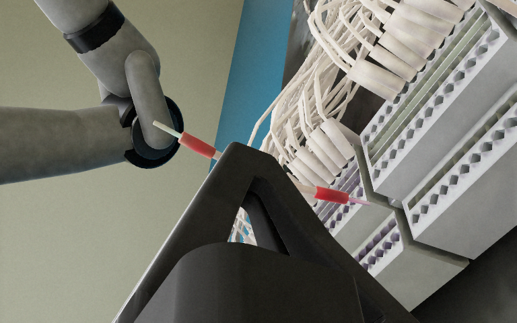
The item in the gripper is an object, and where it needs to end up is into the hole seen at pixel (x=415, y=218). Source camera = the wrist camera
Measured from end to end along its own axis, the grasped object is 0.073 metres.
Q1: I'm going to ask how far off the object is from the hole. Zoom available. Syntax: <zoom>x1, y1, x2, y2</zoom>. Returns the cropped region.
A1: <zoom>280, 113, 490, 323</zoom>
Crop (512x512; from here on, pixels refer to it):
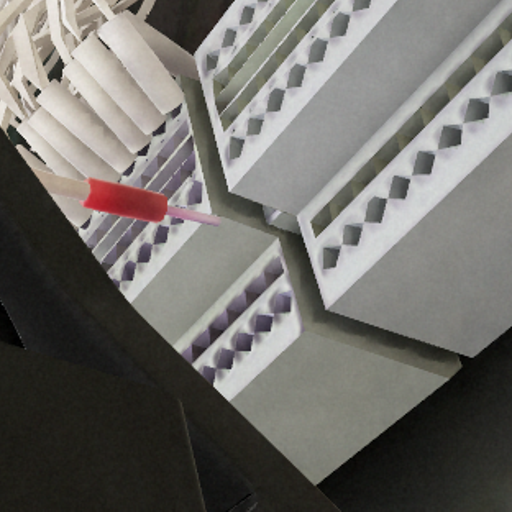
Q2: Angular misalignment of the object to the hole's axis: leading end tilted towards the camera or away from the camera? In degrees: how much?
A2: Away, 5 degrees
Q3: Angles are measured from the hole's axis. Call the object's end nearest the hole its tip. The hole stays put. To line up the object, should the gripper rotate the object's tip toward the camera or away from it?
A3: Rotate the tip 5° toward the camera.
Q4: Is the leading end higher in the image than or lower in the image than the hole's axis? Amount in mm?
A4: Lower, 0.4 mm
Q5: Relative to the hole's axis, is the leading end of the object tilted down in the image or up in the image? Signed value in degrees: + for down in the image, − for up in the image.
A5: 1
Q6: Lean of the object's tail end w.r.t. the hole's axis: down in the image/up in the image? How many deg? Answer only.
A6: Up, 1 degree
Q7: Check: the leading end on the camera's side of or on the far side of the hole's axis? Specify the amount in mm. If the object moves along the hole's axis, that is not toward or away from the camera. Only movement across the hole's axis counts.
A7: Camera's side, 6.6 mm
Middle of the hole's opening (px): (330, 257)
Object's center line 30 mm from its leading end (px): (24, 150)
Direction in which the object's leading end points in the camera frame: [0.88, 0.33, 0.35]
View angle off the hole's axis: 55 degrees
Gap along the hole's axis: 22.4 mm
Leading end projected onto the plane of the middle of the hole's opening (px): (356, 270)
